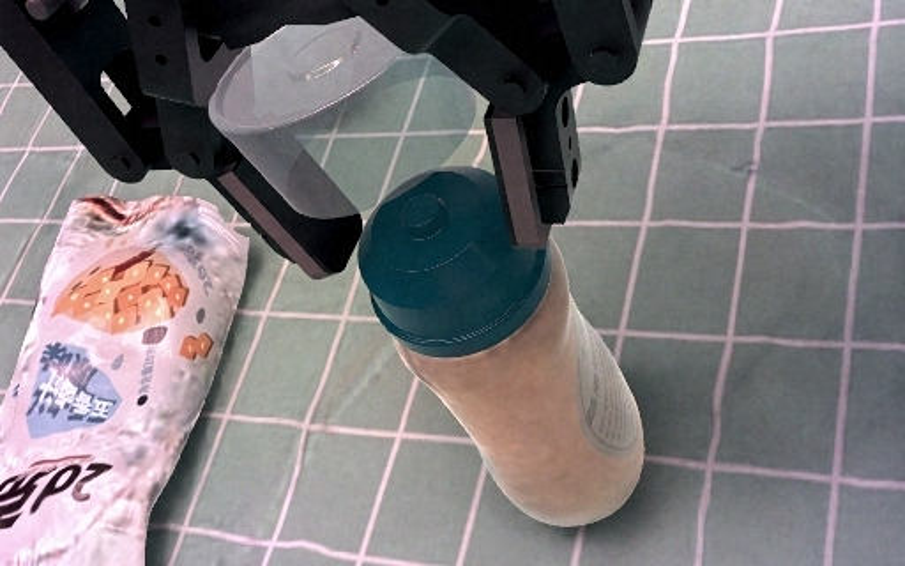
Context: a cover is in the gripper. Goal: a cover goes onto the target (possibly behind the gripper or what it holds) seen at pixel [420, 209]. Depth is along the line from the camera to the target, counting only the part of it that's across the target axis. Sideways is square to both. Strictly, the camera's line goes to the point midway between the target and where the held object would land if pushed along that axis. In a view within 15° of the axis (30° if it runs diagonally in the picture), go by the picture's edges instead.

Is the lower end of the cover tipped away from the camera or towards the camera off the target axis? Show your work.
If it were straight, the cover would be seen about 47° from end-on
It's seen about 62° from end-on
Its top leans 62 - 47 = 15° away from the camera, so its lower end points towards the camera
Final answer: Towards
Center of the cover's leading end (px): (379, 144)
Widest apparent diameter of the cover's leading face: 217 px
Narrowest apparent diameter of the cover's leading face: 101 px
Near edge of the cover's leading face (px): (409, 190)
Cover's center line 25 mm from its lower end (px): (323, 52)
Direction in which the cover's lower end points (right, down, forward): [0.43, 0.69, 0.59]
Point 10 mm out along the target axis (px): (404, 185)
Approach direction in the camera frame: [0.35, 0.52, 0.78]
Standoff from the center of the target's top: 24.8 mm
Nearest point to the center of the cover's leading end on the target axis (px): (379, 145)
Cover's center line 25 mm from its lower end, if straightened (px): (330, 67)
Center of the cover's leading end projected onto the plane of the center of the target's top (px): (420, 208)
